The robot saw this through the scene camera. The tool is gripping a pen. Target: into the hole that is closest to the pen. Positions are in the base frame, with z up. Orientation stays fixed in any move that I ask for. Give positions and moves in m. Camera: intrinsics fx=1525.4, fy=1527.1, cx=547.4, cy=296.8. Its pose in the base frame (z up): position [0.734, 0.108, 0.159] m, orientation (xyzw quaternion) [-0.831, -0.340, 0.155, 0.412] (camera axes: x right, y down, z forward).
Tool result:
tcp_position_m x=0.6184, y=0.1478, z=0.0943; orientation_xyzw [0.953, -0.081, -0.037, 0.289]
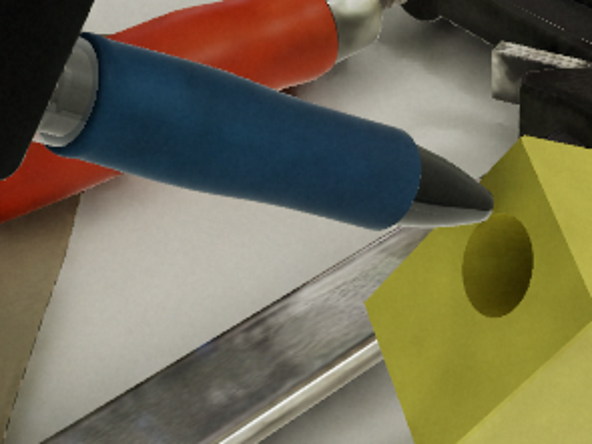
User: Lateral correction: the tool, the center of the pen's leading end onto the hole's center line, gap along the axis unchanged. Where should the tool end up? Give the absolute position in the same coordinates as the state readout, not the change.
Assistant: x=0.6232, y=0.1445, z=0.0901
